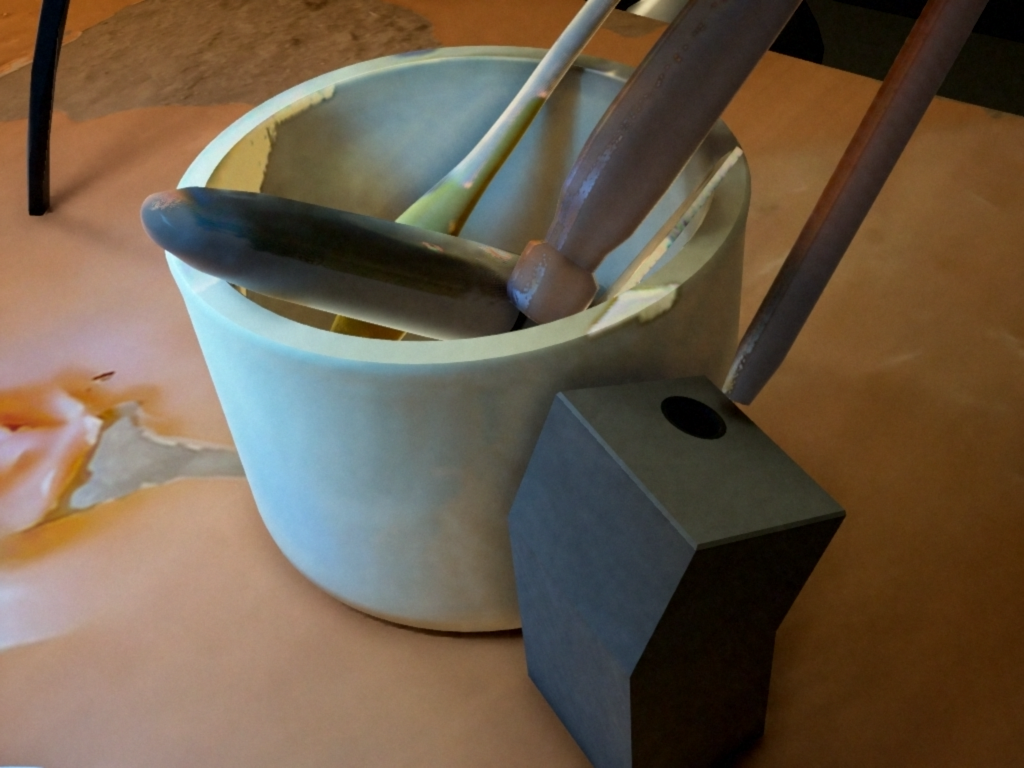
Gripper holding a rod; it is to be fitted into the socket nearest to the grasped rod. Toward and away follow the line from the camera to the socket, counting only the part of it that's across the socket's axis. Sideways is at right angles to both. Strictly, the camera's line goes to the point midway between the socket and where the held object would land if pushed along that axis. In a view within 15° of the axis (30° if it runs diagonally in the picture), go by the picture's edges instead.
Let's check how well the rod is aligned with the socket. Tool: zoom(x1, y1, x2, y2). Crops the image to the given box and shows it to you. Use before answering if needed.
zoom(600, 170, 890, 460)
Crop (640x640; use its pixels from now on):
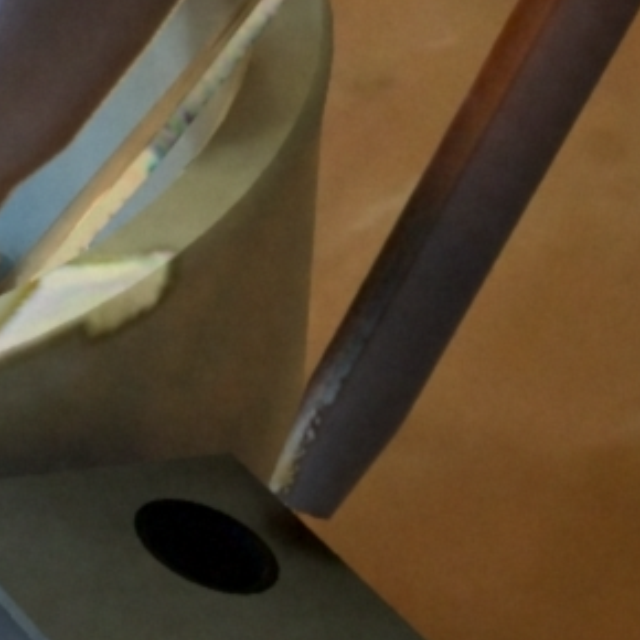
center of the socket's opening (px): (206, 545)
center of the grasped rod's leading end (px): (300, 500)
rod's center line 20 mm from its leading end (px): (445, 243)
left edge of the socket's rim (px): (148, 517)
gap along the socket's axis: 2.4 mm
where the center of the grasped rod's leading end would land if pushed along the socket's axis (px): (287, 528)
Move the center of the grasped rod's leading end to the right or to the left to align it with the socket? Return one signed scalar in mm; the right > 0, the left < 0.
-4.3
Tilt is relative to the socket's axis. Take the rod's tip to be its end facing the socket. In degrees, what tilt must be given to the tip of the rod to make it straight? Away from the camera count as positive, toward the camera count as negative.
+11°
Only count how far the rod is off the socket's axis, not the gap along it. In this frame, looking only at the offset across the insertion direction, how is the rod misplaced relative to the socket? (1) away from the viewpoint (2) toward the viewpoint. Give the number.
1
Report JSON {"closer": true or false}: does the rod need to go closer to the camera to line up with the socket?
{"closer": true}
